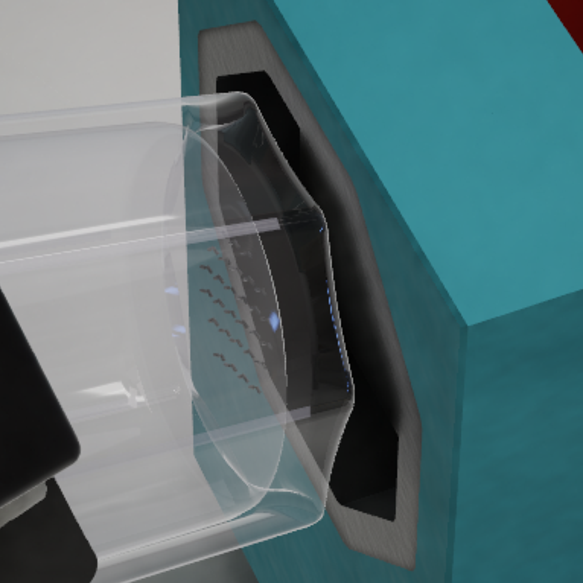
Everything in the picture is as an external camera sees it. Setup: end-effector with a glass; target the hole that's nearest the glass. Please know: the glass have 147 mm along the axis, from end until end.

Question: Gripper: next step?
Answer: Swing the glass's back end 6 degrees toward the bottom of the picture and 9 degrees away from the viewer, pivoting on its leading end. Shift the glass 2 mm toward the viewer. Then slide it straight in.
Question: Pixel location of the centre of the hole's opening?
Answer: (303, 295)
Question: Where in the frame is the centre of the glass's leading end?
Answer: (252, 307)
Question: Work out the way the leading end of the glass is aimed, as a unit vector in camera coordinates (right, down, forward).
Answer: [0.89, -0.18, 0.42]
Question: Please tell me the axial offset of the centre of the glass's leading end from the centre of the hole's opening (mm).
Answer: 8 mm
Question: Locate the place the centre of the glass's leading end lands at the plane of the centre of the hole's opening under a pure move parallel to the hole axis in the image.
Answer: (300, 292)
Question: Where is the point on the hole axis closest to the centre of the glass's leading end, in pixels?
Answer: (256, 310)
